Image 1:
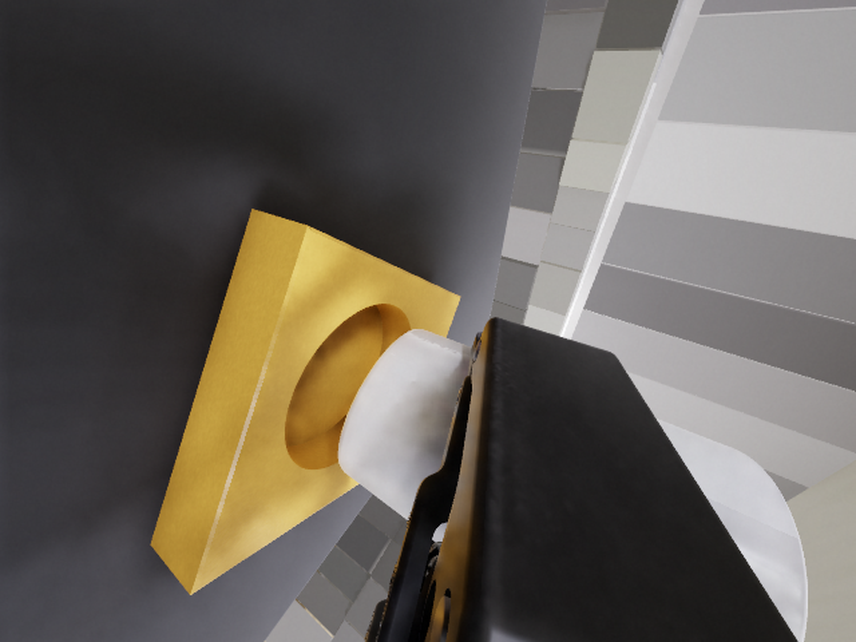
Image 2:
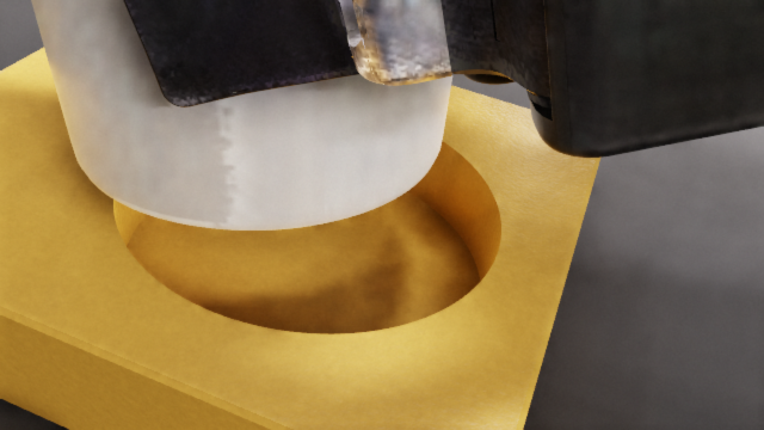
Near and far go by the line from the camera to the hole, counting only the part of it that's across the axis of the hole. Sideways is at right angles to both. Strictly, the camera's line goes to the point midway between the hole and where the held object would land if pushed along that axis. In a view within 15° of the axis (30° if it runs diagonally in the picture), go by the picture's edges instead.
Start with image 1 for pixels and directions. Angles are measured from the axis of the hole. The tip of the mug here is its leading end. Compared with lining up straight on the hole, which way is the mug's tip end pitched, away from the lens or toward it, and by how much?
Toward the lens, 7°
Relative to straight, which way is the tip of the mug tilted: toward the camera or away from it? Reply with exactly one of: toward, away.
toward
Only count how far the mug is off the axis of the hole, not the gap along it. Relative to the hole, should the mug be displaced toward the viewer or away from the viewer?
Toward the viewer
